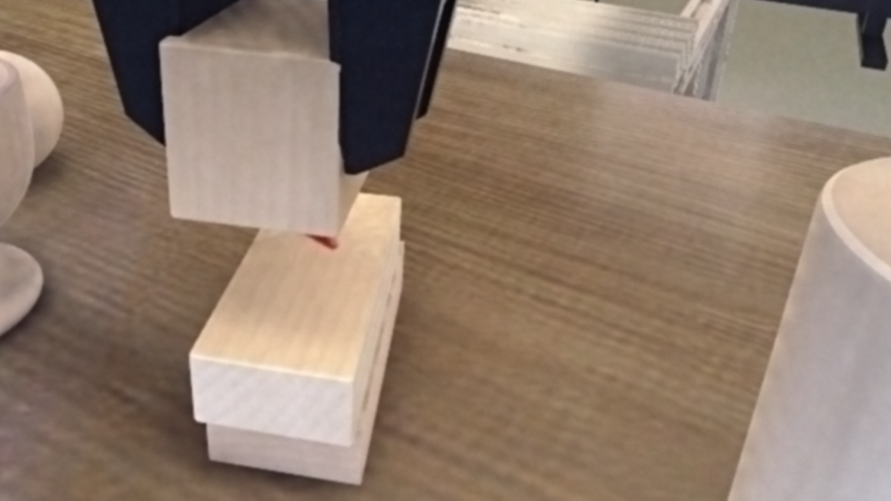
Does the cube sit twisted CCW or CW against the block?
It sits twisted 3° CW.

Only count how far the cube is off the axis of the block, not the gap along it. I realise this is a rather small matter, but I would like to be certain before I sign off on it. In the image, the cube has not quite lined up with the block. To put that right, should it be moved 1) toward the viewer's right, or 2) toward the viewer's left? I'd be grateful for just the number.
1

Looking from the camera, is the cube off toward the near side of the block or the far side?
Near side

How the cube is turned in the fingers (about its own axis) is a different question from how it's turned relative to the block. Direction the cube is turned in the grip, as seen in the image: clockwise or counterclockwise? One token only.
counterclockwise
